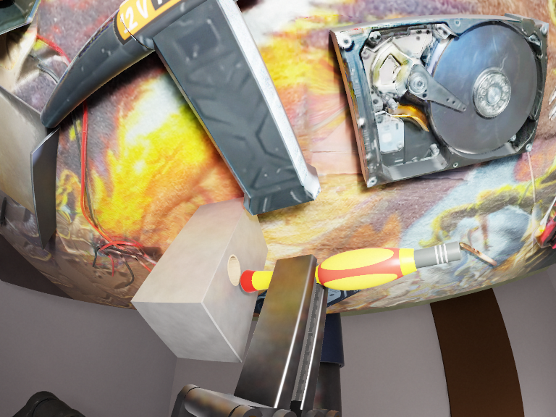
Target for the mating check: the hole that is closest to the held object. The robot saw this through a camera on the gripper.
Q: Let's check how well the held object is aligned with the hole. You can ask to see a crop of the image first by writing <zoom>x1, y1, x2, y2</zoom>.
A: <zoom>210, 230, 310, 330</zoom>
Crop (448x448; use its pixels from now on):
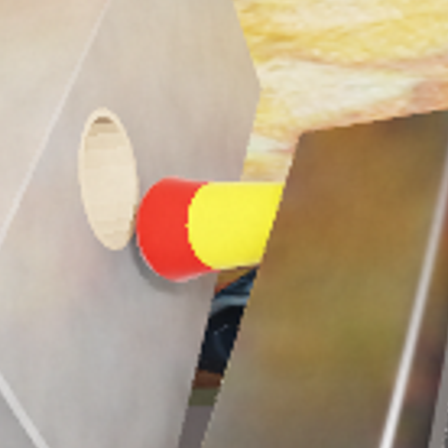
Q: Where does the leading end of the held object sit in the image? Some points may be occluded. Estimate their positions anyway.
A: x=166, y=229
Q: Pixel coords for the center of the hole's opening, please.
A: x=110, y=179
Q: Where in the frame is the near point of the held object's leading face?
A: x=129, y=233
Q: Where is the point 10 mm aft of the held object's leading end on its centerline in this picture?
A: x=224, y=225
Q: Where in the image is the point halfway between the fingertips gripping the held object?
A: x=414, y=184
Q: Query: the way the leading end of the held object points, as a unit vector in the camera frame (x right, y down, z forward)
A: [-0.78, 0.23, 0.58]
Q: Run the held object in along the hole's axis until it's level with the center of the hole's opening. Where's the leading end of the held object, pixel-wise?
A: x=120, y=233
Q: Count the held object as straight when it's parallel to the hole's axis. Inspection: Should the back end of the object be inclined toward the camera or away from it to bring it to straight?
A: The back end should be inclined 24° away from the camera.
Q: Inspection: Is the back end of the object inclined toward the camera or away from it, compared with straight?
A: The back end is inclined 24° toward the camera.
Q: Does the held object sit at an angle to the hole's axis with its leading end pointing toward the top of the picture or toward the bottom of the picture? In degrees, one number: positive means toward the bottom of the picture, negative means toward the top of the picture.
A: 0
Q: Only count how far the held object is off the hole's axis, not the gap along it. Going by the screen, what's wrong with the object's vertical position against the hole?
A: It's low
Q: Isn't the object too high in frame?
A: No
